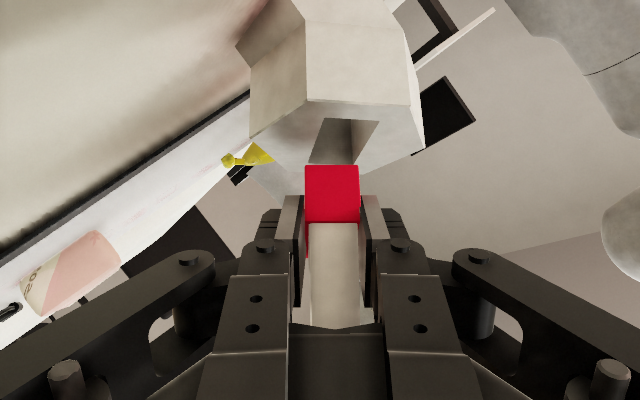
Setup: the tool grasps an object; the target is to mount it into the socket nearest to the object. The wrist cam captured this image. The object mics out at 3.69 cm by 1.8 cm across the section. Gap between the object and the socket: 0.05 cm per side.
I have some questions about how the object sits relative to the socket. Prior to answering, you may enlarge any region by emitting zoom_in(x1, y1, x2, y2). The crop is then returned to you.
zoom_in(120, 30, 490, 400)
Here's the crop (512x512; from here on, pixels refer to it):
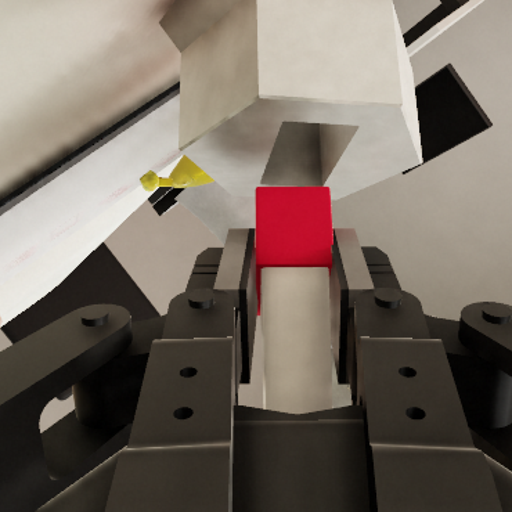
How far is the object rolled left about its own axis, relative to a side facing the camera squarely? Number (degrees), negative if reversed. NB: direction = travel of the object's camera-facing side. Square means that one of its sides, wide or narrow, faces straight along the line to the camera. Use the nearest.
-3
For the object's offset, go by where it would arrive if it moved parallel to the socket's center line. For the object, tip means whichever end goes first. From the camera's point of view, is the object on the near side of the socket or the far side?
The far side.
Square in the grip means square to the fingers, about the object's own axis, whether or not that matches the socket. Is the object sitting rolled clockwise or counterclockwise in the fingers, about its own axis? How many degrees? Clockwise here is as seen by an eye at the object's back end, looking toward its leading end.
clockwise, 3 degrees
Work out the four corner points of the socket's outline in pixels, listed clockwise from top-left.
(282, 120), (359, 125), (322, 187), (259, 184)
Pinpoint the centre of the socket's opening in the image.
(304, 157)
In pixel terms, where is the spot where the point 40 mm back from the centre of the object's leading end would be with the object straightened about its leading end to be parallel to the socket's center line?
(294, 373)
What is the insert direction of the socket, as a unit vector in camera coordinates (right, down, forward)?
[-0.03, -0.95, 0.32]
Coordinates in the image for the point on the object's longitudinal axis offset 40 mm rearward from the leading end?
(293, 370)
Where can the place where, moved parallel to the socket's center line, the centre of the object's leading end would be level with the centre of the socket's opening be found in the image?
(287, 164)
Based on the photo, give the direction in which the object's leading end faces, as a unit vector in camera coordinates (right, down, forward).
[-0.02, -0.90, 0.43]
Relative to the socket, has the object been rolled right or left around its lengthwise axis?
left
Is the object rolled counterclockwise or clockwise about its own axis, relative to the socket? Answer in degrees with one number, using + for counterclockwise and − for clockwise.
+8
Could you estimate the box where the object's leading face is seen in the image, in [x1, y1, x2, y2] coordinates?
[255, 185, 330, 248]
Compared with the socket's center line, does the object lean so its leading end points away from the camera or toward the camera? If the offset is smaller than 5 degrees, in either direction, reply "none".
away
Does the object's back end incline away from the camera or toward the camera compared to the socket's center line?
toward
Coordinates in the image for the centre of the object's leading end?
(289, 220)
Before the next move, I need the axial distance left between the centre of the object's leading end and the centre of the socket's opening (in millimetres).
16 mm
